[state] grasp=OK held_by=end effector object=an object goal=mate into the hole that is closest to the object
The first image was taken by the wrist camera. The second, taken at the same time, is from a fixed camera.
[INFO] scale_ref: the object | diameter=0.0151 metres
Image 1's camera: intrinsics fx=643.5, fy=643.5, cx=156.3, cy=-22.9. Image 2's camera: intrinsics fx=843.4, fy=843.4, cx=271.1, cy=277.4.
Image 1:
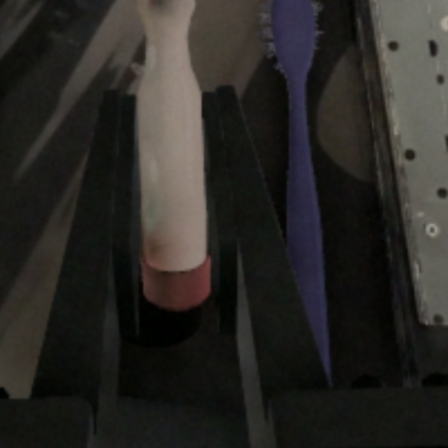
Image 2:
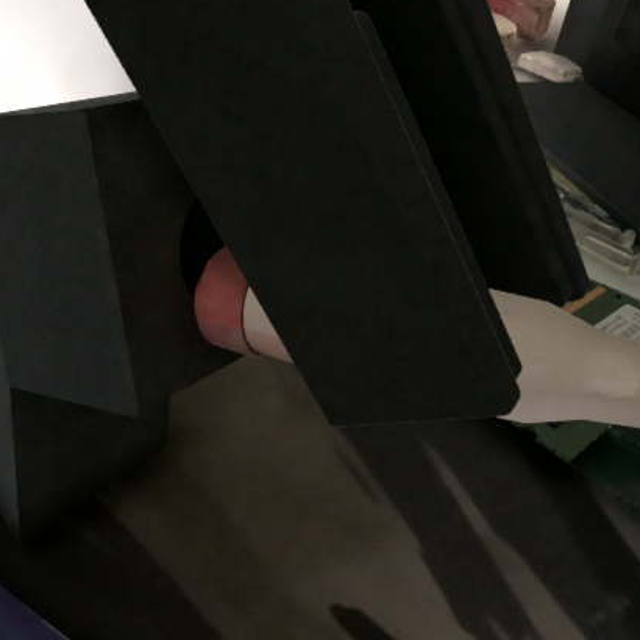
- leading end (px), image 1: [177, 295]
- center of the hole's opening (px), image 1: [156, 314]
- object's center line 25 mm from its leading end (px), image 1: [172, 185]
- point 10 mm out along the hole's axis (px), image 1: [156, 271]
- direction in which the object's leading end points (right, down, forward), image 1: [0.04, 1.00, 0.05]
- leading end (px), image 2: [221, 293]
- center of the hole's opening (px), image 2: [227, 248]
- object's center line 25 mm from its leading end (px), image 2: [376, 327]
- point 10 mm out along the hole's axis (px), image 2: [281, 252]
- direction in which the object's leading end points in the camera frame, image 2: [-0.82, -0.16, 0.55]
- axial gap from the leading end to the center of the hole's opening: 0.7 mm
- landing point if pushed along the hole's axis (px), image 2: [217, 293]
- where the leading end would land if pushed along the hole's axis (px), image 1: [177, 298]
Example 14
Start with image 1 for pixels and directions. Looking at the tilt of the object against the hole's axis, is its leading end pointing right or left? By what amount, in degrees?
1 deg right
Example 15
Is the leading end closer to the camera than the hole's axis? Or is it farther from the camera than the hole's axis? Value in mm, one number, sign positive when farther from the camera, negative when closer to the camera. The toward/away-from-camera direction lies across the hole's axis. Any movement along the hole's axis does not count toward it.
4.9
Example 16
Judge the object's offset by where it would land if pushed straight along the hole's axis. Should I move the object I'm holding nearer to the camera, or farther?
I should move it nearer.
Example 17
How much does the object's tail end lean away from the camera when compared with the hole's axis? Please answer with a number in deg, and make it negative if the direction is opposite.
7
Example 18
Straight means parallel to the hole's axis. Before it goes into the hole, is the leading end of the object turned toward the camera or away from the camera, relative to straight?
toward
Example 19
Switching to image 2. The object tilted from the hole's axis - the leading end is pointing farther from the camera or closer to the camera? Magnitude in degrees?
5 deg closer
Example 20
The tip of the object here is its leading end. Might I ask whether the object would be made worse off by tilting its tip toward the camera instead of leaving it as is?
Yes
